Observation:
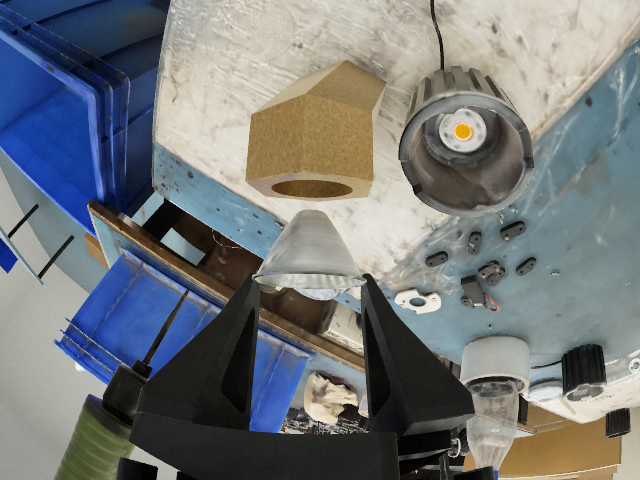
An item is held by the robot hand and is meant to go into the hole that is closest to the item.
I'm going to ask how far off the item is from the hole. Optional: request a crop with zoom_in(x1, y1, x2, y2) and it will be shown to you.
zoom_in(210, 110, 380, 280)
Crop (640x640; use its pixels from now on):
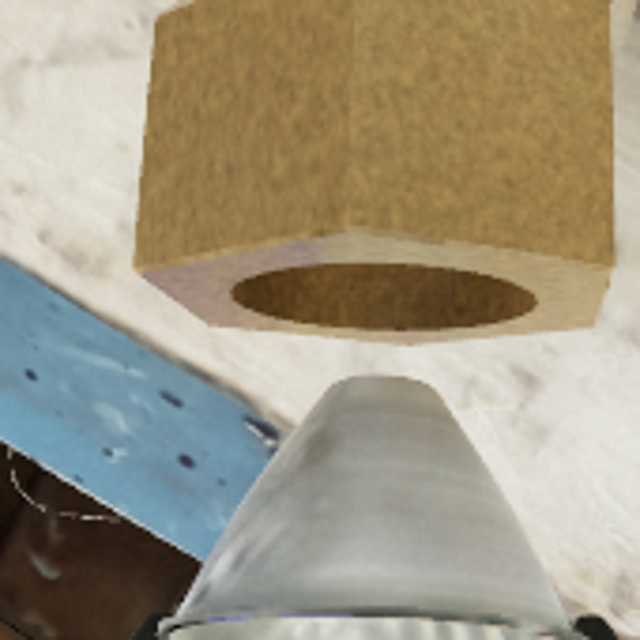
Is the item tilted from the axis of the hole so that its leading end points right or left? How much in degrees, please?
1 degree right
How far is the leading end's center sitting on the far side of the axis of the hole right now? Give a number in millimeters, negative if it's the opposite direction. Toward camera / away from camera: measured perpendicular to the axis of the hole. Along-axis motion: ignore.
1.6
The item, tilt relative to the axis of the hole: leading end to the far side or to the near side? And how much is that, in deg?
12 degrees to the far side
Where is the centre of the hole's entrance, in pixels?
(384, 301)
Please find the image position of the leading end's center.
(382, 394)
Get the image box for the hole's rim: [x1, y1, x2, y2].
[231, 263, 537, 330]
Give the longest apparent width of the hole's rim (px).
306
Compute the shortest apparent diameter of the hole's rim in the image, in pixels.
67
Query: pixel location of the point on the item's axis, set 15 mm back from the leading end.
(378, 515)
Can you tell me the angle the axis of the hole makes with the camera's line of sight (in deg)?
77
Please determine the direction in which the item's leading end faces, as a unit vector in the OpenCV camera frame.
[0.03, -0.96, 0.27]
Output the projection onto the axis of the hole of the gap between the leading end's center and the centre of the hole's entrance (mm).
11.3
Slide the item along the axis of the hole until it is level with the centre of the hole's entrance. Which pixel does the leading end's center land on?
(385, 303)
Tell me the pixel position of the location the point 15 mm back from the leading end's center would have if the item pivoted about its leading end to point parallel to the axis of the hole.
(379, 518)
